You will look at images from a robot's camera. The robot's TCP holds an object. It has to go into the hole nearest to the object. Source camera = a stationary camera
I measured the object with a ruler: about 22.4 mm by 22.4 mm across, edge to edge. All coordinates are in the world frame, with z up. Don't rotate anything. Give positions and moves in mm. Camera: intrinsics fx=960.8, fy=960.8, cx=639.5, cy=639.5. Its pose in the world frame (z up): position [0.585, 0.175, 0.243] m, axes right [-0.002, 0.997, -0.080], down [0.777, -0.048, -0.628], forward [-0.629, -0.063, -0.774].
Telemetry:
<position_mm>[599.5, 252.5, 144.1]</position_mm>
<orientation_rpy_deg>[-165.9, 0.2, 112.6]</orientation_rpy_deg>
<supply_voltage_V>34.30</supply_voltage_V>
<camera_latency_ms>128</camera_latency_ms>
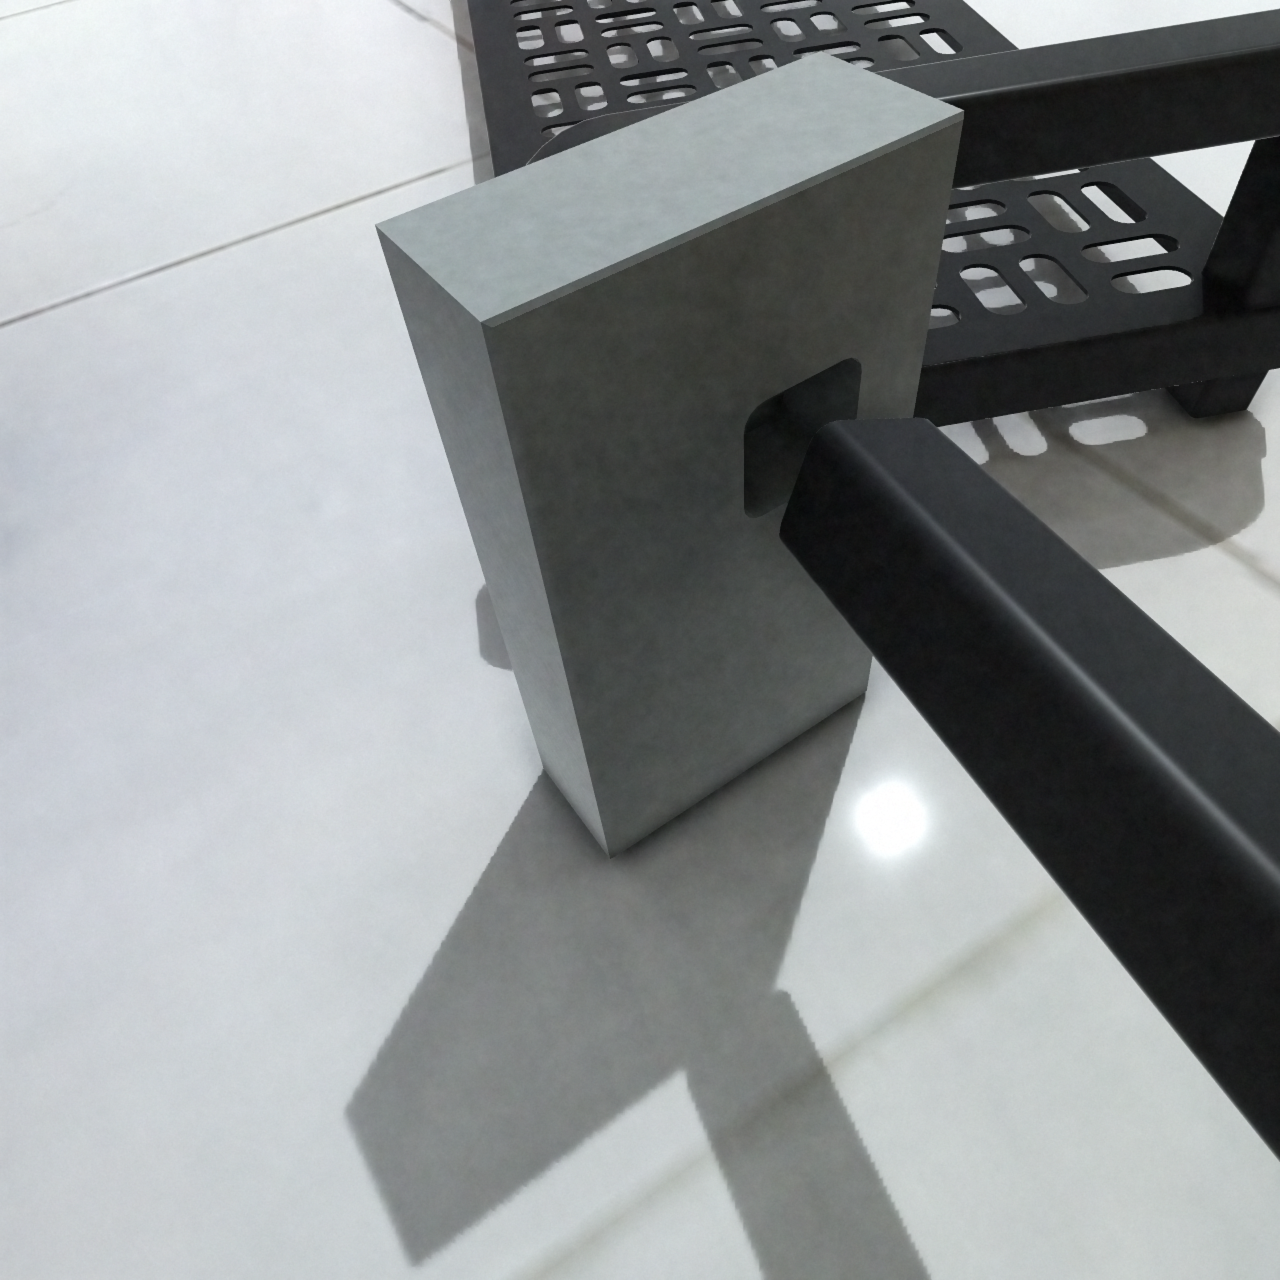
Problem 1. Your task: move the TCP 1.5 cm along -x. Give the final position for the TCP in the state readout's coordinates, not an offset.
[584.5, 252.5, 144.1]
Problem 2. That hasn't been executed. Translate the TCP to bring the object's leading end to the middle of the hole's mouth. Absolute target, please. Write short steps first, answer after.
Now at [599.5, 252.5, 144.1]
Move by [-13.2, -6.3, -2.5]
x: 599.5 - 13.2 = 586.3
y: 252.5 - 6.3 = 246.2
z: 144.1 - 2.5 = 141.6
Answer: [586.3, 246.2, 141.6]
